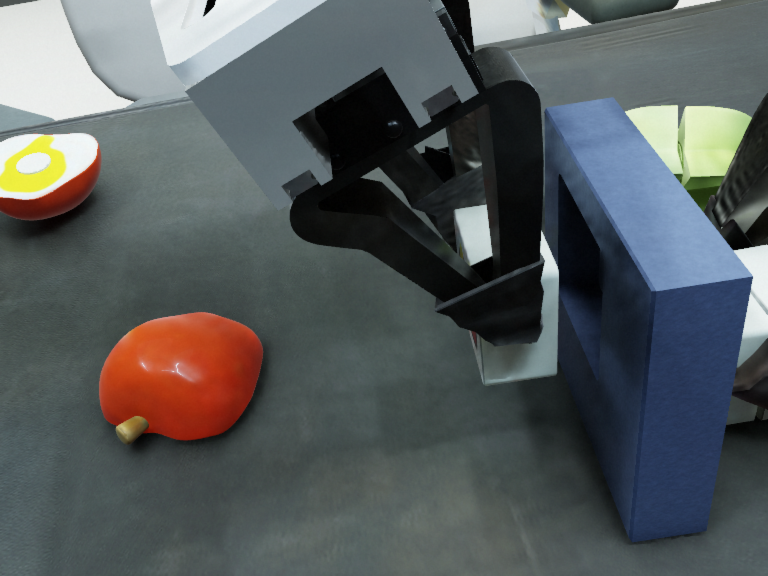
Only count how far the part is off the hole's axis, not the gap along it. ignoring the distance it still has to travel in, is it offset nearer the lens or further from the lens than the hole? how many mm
further from the lens, 2.7 mm
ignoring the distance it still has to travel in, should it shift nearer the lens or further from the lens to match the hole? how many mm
nearer the lens, 2.7 mm
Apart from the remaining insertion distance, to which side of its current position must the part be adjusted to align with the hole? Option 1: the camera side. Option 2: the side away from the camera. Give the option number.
1
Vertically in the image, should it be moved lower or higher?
Higher
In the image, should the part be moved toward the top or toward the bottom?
Top
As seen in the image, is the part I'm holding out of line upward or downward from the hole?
downward
